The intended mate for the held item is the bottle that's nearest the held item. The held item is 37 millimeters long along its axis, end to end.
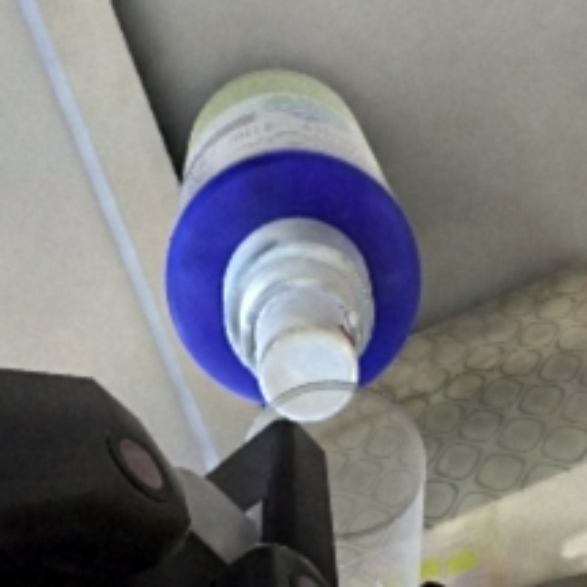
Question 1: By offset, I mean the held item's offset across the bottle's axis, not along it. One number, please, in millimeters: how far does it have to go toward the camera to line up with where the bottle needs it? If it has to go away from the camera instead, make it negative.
-3.7 mm
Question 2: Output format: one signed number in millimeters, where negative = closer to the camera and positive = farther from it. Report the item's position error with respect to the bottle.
-3.7
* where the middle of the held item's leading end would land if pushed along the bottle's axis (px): (314, 352)
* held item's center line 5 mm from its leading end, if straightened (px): (337, 478)
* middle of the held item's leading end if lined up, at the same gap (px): (327, 491)
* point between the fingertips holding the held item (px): (317, 560)
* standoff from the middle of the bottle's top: 45.4 mm
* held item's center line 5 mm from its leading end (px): (331, 482)
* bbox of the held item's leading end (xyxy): [244, 380, 425, 539]
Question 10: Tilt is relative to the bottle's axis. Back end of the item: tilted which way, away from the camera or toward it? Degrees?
Away from the camera, 6°
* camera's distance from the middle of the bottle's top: 20.6 cm
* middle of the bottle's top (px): (309, 376)
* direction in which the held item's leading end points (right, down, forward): [0.05, -0.57, 0.82]
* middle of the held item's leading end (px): (334, 462)
